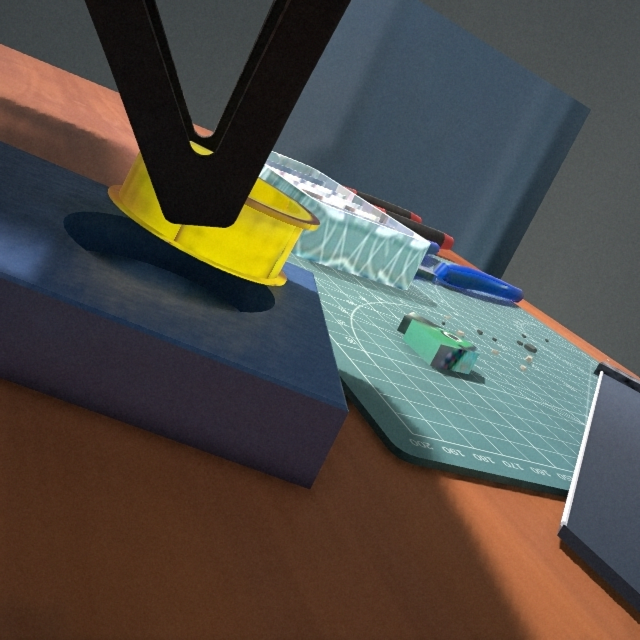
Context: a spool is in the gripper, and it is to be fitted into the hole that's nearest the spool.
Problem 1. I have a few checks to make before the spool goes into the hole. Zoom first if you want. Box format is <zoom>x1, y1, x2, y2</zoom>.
<zoom>0, 60, 380, 440</zoom>
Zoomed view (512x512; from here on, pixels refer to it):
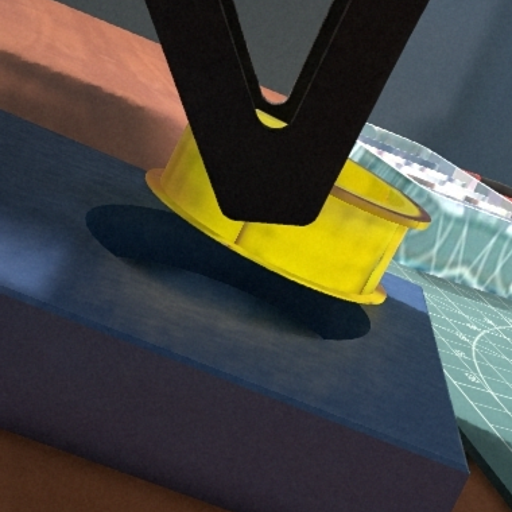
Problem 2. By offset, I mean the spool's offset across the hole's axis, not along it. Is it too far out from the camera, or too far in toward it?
Too far out from the camera, 15 mm.
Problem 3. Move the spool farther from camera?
No
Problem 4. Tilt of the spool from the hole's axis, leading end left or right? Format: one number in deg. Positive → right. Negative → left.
-5.0
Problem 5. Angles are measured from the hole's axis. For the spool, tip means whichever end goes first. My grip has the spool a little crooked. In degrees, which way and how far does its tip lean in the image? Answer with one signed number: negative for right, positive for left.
5.0°
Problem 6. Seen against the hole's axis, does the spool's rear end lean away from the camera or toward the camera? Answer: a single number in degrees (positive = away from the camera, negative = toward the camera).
1.1
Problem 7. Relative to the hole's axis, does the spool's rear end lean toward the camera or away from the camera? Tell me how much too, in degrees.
1.1° away
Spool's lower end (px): (269, 235)
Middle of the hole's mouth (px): (234, 268)
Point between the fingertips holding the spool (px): (269, 197)
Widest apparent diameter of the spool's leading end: 268 px
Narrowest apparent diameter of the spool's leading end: 53 px
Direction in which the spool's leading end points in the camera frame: [-0.49, 0.84, 0.22]
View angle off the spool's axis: 78.5°
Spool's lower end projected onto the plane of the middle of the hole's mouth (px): (260, 257)
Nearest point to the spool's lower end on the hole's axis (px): (243, 245)
